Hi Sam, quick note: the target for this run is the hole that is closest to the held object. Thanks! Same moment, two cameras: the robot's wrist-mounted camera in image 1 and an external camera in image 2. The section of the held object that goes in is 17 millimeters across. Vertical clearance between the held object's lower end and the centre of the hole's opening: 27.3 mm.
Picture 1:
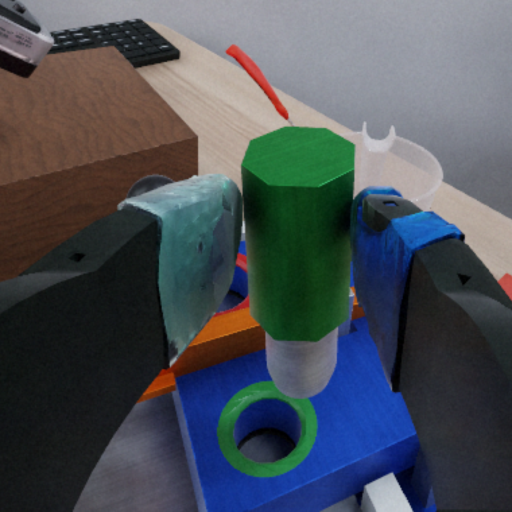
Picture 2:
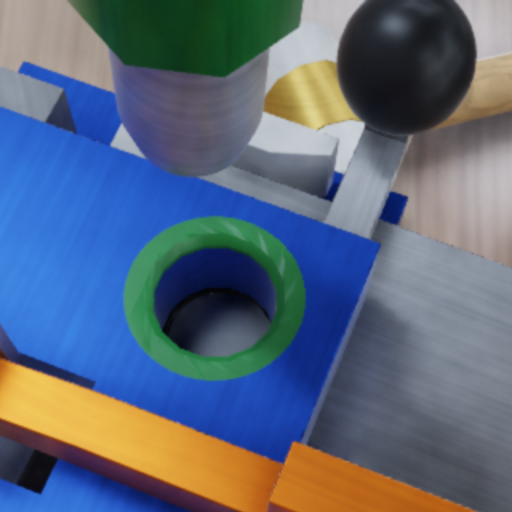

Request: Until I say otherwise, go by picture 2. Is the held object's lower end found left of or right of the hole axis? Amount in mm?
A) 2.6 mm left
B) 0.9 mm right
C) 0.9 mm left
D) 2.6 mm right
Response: C

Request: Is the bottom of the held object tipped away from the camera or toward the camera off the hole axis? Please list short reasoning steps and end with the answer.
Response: If it were straight, the held object would be seen about 38° from end-on
It's seen about 35° from end-on
Its tail end leans 38 - 35 = 3° toward the camera, so its bottom points away from the camera
Answer: away

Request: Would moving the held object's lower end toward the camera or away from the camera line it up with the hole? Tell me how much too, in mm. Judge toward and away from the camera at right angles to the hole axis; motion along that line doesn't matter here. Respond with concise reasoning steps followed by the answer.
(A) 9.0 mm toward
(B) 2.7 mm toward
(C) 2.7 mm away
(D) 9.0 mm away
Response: Picture 2: bottom at x=191, y=125, hole at x=214, y=296
Picture 1: bottom at x=302, y=372, hole at x=268, y=425
Let g be the gap along the axis, d the offset away from picture 2's camera, and s the offset to the right in picture 2
s ≈ -0.9 mm
In picture 2 it looks 20.5 mm out along the axis: 0.46 g + 0.89 d + 0.01 s = 20.5
In picture 1 it looks 11.1 mm out along the axis: 0.56 g - 0.53 d - 0.64 s = 11.1
Solving: g = 27.3 mm, d = 9.0 mm
Answer: A
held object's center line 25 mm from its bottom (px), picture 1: x=301, y=297
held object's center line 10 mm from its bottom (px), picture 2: x=189, y=69
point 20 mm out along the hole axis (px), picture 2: x=207, y=221
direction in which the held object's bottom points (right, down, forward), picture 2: [-0.08, 0.24, 0.97]
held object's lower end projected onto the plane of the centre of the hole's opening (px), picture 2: x=203, y=244
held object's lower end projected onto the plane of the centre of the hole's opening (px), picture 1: x=294, y=443

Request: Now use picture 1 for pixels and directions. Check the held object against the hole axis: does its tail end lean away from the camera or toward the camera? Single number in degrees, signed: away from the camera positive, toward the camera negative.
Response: 0

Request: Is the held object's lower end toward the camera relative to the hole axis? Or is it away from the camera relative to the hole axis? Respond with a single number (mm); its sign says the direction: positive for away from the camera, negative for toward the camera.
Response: -4.7

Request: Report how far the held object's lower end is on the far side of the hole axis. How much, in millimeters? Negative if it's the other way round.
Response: -4.7
